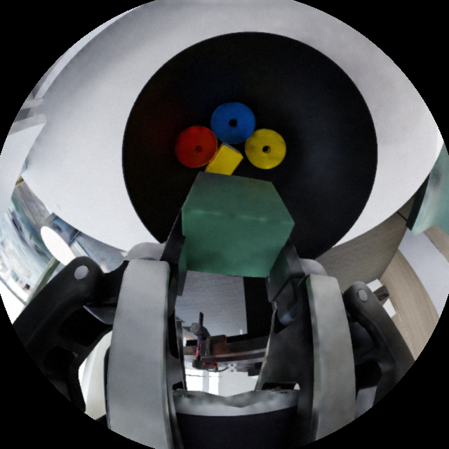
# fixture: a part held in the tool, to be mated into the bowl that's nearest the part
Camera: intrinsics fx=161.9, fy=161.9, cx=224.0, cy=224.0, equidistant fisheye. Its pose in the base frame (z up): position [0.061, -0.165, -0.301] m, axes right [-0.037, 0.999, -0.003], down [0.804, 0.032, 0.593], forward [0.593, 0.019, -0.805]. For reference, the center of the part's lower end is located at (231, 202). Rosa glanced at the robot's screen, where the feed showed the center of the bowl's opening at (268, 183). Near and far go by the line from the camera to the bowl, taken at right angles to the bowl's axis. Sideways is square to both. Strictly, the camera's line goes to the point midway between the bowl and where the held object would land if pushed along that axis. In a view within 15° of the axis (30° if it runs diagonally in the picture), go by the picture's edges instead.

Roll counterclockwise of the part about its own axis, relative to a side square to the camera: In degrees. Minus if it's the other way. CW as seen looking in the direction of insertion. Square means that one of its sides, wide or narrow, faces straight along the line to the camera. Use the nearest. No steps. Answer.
-12
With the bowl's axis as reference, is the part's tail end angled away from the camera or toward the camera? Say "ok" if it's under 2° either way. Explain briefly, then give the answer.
If it were straight, the part would be seen about 29° from end-on
It's seen about 29° from end-on
Its tail end leans 29 - 29 = 0°
Final answer: ok
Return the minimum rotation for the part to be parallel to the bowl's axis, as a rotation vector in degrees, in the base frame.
[-1, -1, 0]
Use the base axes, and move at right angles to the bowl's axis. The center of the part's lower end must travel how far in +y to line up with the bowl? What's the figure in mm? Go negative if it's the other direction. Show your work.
Move right ≈ 22.3 mm, along [-0.38, 0.92, 0.00]
Move away from the camera ≈ -1.4 mm, along [0.92, 0.38, 0.00]
y: 22.3 × 0.92 + -1.4 × 0.38 = 20.0 mm
Final answer: 20.0
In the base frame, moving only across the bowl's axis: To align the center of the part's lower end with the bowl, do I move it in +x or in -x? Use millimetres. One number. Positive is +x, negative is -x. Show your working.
Move right ≈ 22.3 mm, along [-0.38, 0.92, 0.00]
Move away from the camera ≈ -1.4 mm, along [0.92, 0.38, 0.00]
x: 22.3 × -0.38 + -1.4 × 0.92 = -9.8 mm
Final answer: -9.8
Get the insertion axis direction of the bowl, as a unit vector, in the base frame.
[0.00, 0.00, -1.00]
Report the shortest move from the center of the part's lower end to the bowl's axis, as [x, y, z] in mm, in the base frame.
[-9.8, 20.1, 0.0]
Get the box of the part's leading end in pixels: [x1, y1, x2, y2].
[195, 170, 271, 228]
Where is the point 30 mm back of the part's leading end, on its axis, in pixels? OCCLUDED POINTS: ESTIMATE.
(232, 240)
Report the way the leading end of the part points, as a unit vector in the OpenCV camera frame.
[0.02, -0.60, 0.80]
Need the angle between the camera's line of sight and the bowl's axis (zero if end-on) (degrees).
26°
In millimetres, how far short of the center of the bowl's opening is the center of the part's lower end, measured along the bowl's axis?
5.8 mm
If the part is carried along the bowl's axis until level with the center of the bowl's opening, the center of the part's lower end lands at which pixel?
(231, 197)
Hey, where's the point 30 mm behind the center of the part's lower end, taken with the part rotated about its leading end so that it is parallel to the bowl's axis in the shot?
(233, 239)
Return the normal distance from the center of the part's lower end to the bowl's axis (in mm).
22.4 mm
